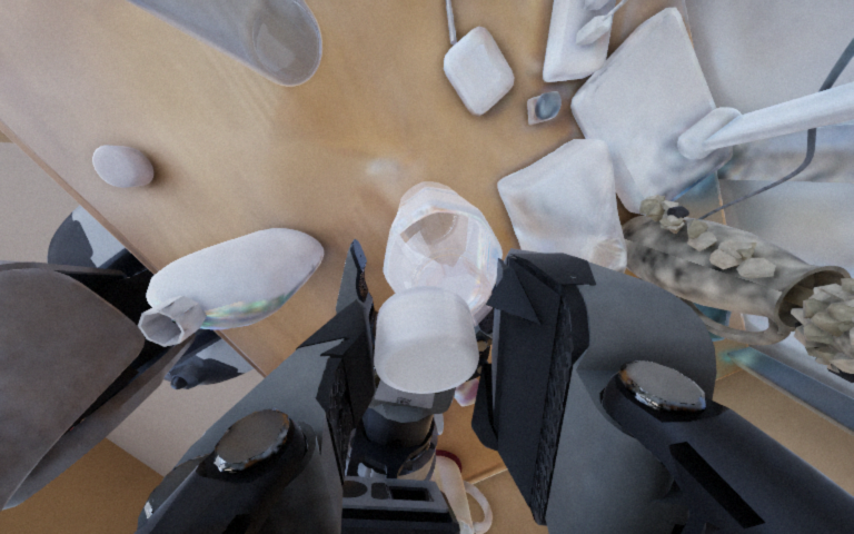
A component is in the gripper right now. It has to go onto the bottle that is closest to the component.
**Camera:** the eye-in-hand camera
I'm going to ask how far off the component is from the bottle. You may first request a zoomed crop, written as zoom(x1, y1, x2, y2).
zoom(300, 180, 540, 420)
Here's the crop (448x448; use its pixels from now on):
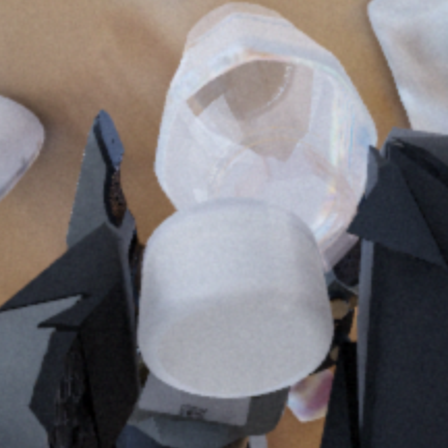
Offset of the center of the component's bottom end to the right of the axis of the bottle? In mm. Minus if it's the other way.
-13
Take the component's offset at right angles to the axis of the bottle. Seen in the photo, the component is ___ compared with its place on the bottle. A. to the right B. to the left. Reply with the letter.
B
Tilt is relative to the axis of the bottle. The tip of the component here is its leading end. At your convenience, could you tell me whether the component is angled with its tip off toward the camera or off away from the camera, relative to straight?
Toward
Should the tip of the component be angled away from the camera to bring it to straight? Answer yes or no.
yes
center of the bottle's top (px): [299, 226]
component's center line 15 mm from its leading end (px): [236, 337]
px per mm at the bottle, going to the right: 5.2
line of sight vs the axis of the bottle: 29°
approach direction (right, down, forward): [-0.04, -0.35, 0.94]
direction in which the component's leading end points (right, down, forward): [-0.05, -0.61, 0.79]
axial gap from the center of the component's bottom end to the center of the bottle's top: 11 mm
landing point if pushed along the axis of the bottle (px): [229, 231]
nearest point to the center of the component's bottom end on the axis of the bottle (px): [309, 255]
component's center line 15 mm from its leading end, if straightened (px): [234, 315]
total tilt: 17°
